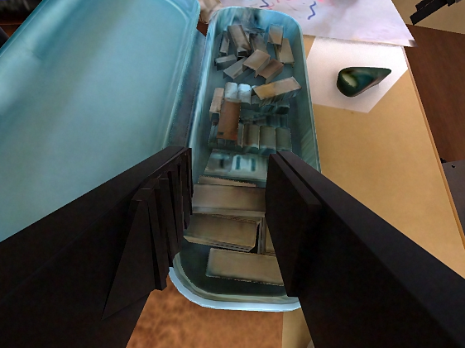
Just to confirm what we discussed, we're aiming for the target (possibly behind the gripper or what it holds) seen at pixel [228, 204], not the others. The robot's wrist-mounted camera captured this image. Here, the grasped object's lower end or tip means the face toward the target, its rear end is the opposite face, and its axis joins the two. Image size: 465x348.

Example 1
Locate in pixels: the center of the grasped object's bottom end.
[229, 203]
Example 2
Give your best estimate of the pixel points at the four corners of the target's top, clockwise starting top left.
[196, 187], [263, 199], [261, 222], [190, 210]
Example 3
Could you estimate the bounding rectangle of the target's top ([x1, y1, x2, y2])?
[190, 187, 263, 222]
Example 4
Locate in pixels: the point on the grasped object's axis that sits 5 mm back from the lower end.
[229, 198]
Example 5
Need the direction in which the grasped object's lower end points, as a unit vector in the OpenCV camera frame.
[-0.06, 0.48, 0.87]
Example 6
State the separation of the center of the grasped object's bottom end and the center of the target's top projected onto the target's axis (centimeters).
0.13
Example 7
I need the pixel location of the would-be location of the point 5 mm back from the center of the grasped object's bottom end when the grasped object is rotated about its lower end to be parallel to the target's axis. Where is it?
[229, 199]
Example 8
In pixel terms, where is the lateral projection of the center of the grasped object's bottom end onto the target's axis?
[228, 203]
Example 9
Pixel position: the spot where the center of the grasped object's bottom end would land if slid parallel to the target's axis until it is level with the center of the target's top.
[229, 203]
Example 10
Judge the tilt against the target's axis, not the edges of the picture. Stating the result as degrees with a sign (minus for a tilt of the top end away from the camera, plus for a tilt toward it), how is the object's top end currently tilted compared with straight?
-5°
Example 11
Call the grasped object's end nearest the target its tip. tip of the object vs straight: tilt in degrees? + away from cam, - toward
-5°
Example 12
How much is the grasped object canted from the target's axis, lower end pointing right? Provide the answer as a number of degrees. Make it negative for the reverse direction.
1
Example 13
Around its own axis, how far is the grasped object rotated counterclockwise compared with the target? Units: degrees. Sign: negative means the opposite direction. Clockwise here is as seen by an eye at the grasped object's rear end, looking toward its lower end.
6
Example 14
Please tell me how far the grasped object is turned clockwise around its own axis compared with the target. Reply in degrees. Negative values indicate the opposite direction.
-6
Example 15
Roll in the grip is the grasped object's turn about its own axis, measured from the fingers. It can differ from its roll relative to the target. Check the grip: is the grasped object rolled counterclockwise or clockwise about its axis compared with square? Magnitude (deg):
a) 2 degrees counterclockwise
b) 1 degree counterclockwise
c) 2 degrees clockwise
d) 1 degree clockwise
c
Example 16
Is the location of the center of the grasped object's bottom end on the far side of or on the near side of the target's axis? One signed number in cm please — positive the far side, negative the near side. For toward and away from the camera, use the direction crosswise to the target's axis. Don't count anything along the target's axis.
0.04
